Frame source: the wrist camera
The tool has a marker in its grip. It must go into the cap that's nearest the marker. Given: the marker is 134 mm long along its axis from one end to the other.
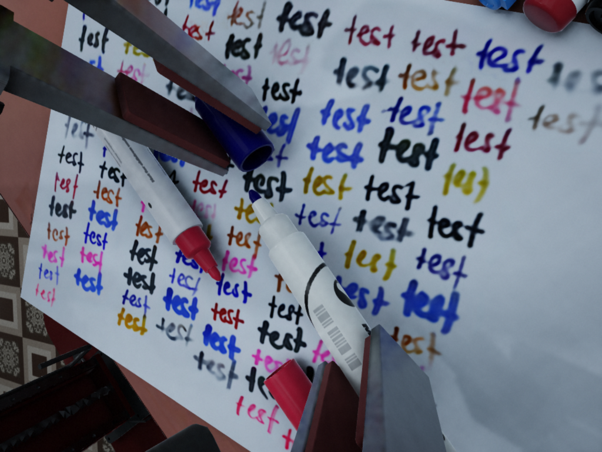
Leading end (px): (249, 189)
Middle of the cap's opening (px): (257, 158)
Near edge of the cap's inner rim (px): (253, 151)
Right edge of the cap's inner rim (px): (271, 147)
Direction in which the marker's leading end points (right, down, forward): [-0.54, -0.78, 0.30]
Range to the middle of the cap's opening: 15.0 cm
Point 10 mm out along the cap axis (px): (272, 178)
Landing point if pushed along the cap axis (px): (241, 178)
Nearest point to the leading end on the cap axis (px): (266, 170)
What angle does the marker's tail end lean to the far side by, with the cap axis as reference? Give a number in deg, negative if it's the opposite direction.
-6
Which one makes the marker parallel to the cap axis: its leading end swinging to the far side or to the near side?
Near side
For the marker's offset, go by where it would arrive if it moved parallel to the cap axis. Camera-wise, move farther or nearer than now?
Nearer
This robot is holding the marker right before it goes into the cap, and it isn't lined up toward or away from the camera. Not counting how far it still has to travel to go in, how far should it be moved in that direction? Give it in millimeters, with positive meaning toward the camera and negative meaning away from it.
+6.3 mm
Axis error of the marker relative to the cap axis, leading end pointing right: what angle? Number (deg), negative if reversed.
2
